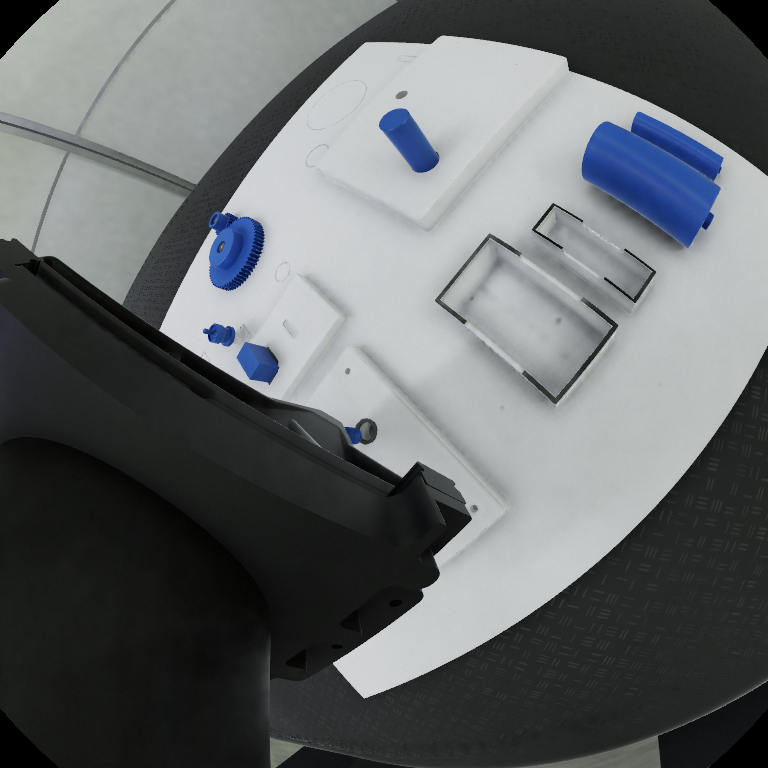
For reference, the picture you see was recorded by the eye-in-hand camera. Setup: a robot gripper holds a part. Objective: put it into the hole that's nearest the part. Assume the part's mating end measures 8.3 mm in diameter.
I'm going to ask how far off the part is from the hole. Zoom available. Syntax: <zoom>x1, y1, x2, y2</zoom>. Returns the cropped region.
<zoom>310, 390, 410, 490</zoom>
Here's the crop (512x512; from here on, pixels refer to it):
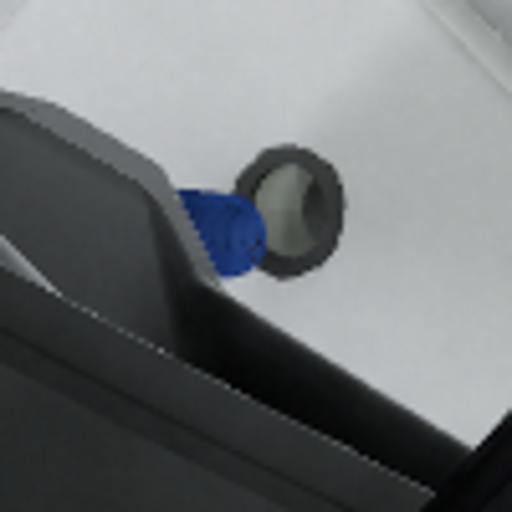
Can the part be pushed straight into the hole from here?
No. Swing the part's rear end 3° down in the image, pivoting on its leading end. Move the part 2.1 mm up in the image and 4.5 mm toward the camera. Then slide it straight in.
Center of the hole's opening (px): (286, 211)
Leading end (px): (229, 236)
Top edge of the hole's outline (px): (284, 164)
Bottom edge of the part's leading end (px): (230, 280)
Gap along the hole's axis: 3.1 mm
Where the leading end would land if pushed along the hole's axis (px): (248, 235)
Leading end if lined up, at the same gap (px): (268, 212)
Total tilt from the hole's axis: 3°
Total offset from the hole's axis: 4.9 mm
